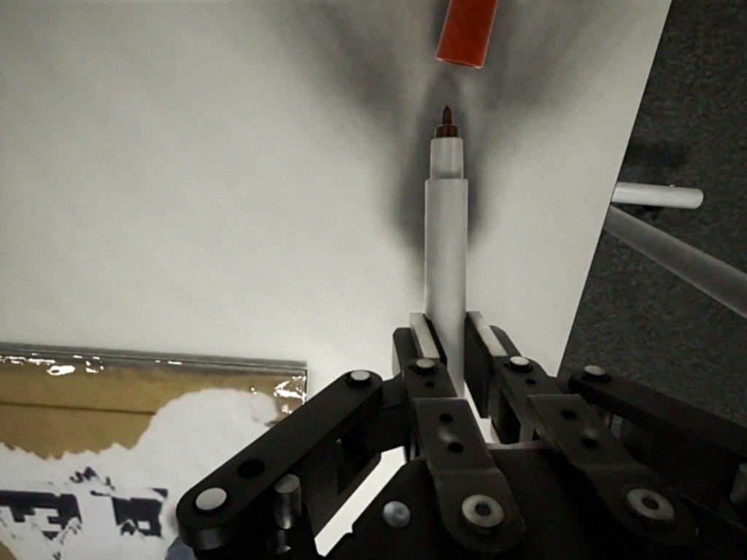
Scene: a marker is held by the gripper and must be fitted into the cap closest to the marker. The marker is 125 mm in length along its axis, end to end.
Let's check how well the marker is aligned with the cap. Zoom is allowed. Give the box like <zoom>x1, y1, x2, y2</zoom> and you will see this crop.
<zoom>350, 10, 520, 180</zoom>
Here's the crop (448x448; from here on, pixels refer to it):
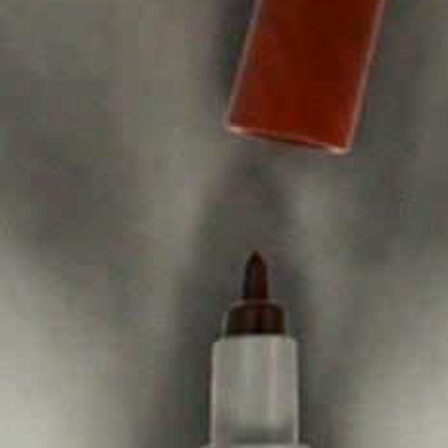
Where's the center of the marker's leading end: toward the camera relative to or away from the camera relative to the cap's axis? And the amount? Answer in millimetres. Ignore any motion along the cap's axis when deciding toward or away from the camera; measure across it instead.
Can't tell exactly from this view: probably between 13 mm toward and 2 mm away. I'd look again from closer, or from another side.
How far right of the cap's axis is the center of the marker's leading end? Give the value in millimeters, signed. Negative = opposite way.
-1
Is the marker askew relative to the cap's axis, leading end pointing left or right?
left
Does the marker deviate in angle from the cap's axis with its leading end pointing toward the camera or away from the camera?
away
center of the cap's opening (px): [286, 140]
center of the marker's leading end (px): [255, 248]
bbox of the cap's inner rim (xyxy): [240, 130, 331, 150]
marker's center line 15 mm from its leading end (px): [254, 364]
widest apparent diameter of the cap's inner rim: 92 px
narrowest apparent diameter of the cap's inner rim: 7 px
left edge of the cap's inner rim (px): [240, 130]
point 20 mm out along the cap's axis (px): [247, 298]
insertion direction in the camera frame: [0.19, -0.90, -0.40]
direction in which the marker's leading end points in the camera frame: [-0.01, -0.99, -0.11]
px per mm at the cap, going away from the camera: 0.5
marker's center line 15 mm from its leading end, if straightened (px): [227, 363]
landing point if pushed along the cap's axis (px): [282, 138]
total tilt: 21 deg
